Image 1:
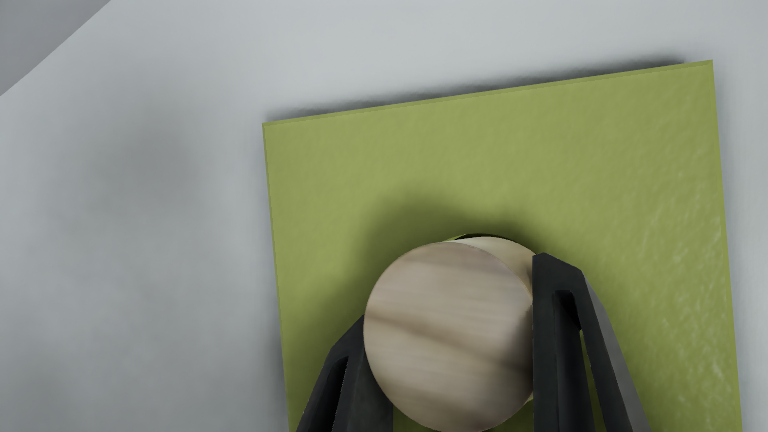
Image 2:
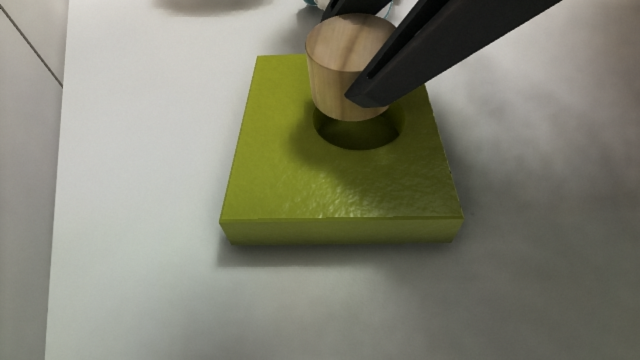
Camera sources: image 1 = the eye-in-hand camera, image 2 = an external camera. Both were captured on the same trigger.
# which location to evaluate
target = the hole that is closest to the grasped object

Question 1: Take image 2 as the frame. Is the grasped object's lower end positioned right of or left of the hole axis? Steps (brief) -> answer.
Leading end at (353, 91), hole at (358, 116)
Gap along the axis ≈ 9.2 mm
Pushed straight in, it lands at (352, 110)
Its miss has a component of 6.3 px left
Scale that way ≈ 2.54 px/mm
Offset = 6.3 / 2.54 = 2.5 mm
Answer: left
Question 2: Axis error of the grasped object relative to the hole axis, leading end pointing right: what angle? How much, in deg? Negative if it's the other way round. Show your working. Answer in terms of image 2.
Leading end at (353, 91)
20 mm back along its center line: (353, 44)
If it were straight, that would be at (354, 41)
The difference has a component of 1.6 px left
At about 3.05 px/mm, that's 1.6 / 3.05 = 0.5 mm
Its rear end leans asin(0.5 / 20) = 1° that way, so its leading end points right
Answer: 1
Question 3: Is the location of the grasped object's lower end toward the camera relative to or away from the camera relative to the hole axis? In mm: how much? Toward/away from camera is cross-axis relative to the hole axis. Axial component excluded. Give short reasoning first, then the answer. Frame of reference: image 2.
Image 2: leading end at (353, 91), hole at (358, 116)
Image 1: leading end at (487, 319), hole at (480, 322)
Let g be the gap along the axis, d the offset away from image 2's camera, and s the offset to the right in image 2
s ≈ -2.5 mm
In image 2 it looks 9.3 mm out along the axis: 0.75 g + 0.66 d + 0.01 s = 9.3
In image 1 it looks -1.5 mm out along the axis: 0.29 g - 0.74 d + 0.6 s = -1.5
Solving: g = 9.2 mm, d = 3.6 mm
Answer: 3.6 mm away
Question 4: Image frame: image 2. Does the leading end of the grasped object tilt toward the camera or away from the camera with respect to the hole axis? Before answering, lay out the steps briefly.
Leading end at (353, 91)
20 mm back along its center line: (353, 44)
If it were straight, that would be at (354, 41)
The difference has a component of 2.6 px toward the camera
At about 1.64 px/mm, that's 2.6 / 1.64 = 1.6 mm
Its rear end leans asin(1.6 / 20) = 5° that way, so its leading end points away from the camera
Answer: away
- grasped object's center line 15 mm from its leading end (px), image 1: (461, 331)
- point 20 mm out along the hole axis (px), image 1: (454, 342)
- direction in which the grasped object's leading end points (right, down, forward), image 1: [0.43, -0.02, 0.90]
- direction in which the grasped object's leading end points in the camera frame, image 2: [0.08, 0.55, 0.83]
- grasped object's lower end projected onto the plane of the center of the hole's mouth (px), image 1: (498, 311)
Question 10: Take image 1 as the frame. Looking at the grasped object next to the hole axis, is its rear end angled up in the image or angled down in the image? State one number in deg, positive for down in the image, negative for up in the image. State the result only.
-1
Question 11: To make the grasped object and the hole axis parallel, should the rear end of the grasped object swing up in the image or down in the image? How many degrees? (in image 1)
1° down
